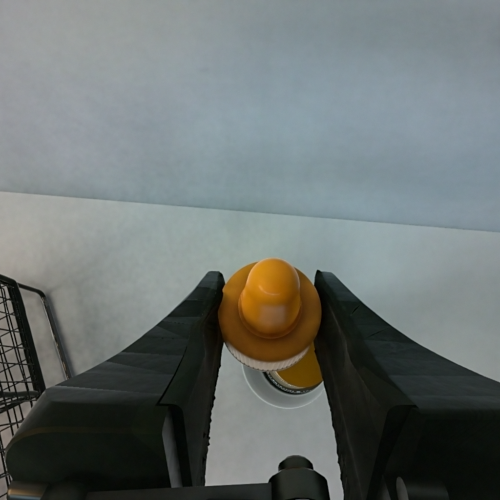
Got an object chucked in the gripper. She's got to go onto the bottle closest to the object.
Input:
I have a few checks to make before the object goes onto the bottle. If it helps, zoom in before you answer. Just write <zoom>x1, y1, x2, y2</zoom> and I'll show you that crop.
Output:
<zoom>200, 250, 400, 450</zoom>
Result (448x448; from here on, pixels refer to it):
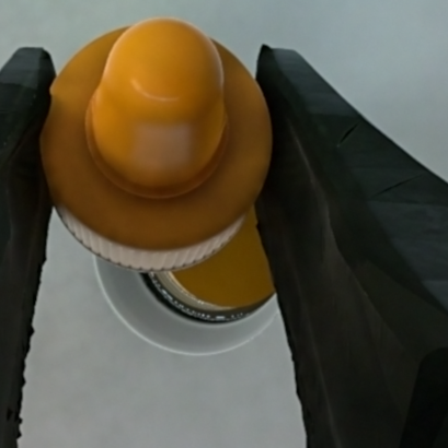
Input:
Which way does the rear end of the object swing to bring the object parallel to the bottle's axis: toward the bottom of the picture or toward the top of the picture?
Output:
Down
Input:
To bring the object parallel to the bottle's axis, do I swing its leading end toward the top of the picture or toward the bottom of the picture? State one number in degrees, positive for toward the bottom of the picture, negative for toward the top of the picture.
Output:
-5
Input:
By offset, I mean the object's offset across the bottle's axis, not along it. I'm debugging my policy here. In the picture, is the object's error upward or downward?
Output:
Upward
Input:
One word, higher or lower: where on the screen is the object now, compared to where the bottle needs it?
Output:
higher
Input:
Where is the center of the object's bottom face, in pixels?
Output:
(151, 161)
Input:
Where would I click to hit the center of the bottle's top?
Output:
(227, 234)
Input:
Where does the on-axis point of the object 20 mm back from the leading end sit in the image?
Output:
(157, 128)
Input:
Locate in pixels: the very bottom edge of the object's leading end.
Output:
(153, 273)
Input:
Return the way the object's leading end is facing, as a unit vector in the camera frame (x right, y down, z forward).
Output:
[0.01, 0.40, 0.92]
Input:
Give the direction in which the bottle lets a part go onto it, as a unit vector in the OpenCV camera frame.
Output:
[0.01, 0.32, 0.95]
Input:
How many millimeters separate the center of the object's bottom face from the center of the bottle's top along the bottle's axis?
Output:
Hard to tell when looking along the axis: probably 29 to 45 mm. A side view would settle it.
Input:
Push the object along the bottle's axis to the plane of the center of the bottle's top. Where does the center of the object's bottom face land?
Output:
(144, 183)
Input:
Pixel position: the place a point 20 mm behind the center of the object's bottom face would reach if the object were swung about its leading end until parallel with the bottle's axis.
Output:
(157, 142)
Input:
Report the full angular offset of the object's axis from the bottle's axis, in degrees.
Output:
5
